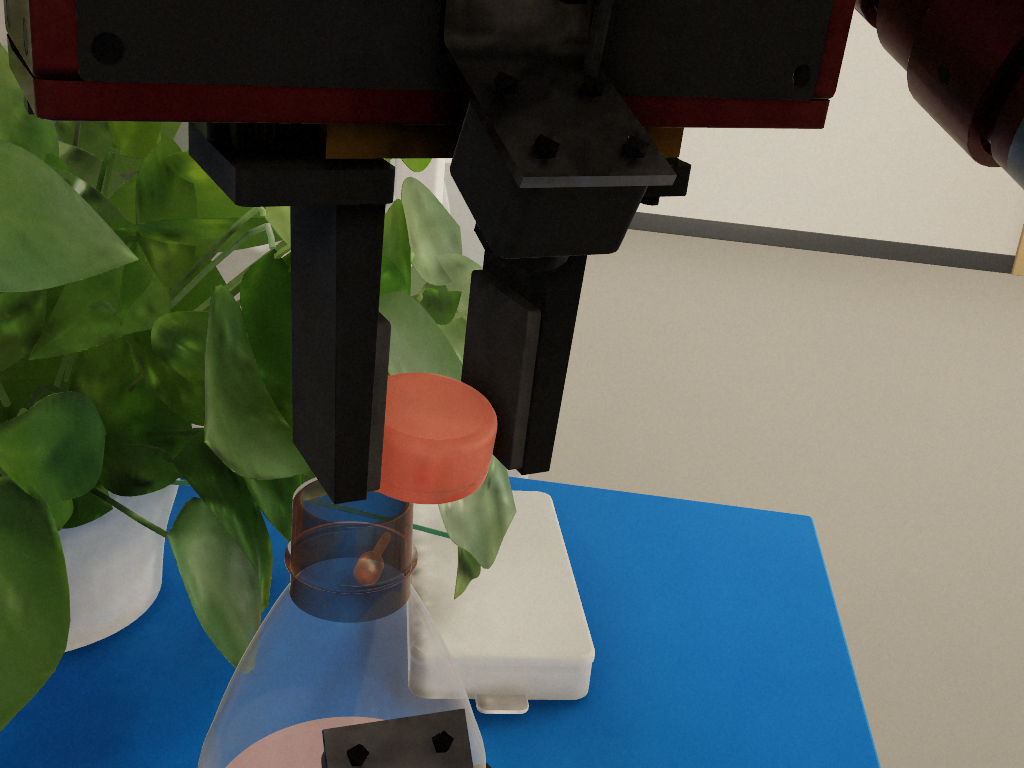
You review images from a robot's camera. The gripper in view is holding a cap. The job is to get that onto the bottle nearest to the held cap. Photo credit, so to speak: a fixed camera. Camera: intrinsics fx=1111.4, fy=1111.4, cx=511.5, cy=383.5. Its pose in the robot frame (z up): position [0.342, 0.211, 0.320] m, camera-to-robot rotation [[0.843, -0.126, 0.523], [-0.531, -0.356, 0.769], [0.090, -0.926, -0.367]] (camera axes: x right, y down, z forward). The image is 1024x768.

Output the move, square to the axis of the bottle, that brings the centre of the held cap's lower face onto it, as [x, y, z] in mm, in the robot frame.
[-15.3, 0.1, 0.0]
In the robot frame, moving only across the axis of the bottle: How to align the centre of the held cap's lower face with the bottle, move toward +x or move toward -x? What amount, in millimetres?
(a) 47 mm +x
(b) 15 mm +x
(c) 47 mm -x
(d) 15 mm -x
d
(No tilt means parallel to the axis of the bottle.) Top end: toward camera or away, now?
toward
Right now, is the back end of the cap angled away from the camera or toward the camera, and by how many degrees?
Toward the camera, 10 degrees
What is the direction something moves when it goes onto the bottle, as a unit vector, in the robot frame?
[0.00, 0.00, -1.00]
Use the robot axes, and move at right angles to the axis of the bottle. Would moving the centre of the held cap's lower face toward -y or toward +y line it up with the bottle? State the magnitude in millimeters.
0 mm
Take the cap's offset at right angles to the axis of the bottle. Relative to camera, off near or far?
Far
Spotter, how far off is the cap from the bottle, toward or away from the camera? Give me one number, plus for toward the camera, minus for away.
-7 mm
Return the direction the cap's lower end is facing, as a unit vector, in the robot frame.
[0.02, 0.19, -0.98]
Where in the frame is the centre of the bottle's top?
(353, 498)
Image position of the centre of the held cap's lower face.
(419, 462)
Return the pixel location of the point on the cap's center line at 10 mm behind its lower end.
(425, 424)
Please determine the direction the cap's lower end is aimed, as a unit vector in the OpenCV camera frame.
[-0.17, 0.84, 0.52]
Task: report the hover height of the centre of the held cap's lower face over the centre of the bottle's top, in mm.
6
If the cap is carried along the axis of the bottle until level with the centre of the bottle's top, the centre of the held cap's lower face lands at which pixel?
(418, 485)
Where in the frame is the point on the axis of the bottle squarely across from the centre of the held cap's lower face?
(354, 474)
